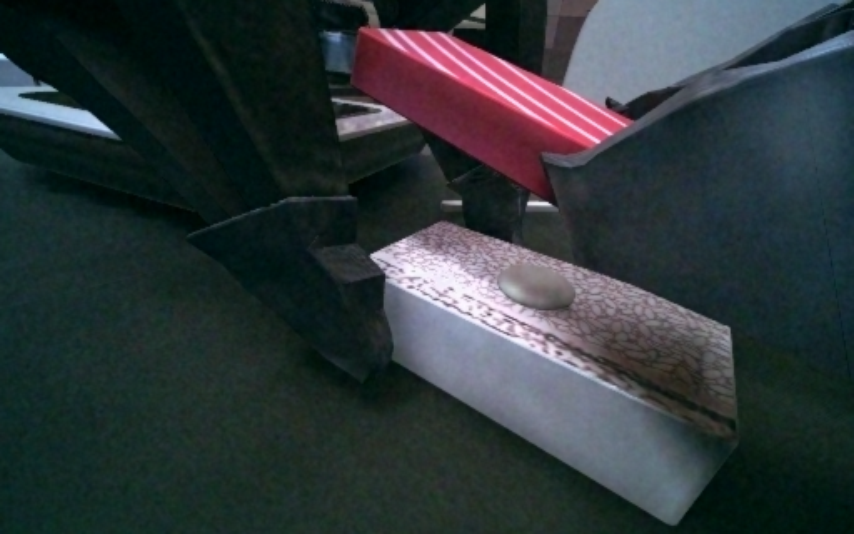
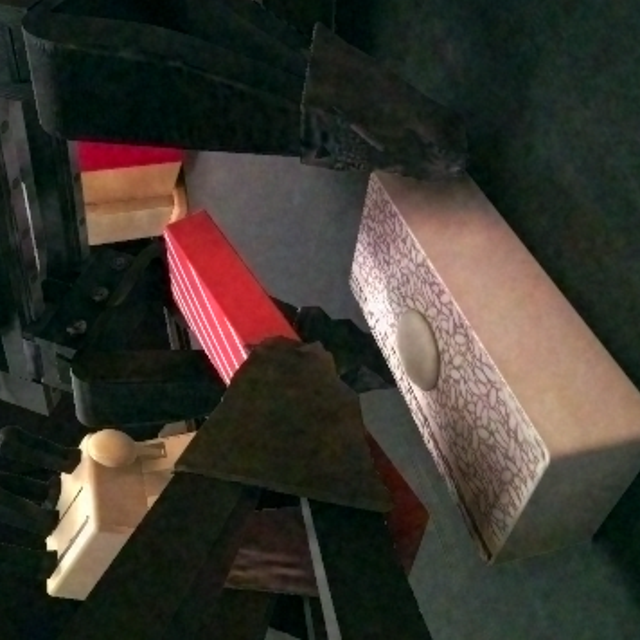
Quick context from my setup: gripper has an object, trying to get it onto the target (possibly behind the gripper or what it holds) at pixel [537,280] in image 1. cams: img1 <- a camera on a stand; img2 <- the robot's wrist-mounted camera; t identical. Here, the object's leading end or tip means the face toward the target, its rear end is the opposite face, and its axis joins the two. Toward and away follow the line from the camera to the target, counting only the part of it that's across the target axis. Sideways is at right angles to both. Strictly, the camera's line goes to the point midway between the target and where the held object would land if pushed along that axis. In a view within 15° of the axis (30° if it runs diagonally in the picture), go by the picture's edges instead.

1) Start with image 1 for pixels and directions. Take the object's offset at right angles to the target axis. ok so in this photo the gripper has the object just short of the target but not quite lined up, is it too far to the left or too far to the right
too far to the left

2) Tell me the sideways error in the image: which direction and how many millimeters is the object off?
Left, 3 mm

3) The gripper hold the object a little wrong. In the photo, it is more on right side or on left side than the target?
Left side

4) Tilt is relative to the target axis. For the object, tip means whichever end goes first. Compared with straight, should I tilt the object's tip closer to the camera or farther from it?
Closer to the camera.

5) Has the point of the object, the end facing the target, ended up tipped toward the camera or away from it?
Away from it

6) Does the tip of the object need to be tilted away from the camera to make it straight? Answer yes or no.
no

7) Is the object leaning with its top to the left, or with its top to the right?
Top to the right

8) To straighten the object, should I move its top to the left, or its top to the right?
Top to the left

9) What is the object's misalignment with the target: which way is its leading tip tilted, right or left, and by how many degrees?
Left, 13 degrees

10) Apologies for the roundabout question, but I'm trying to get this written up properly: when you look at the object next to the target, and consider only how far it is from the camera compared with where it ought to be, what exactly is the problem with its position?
It's too close to the camera

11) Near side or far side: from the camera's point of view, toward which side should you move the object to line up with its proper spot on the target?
Far side

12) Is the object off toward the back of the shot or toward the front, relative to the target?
Toward the front
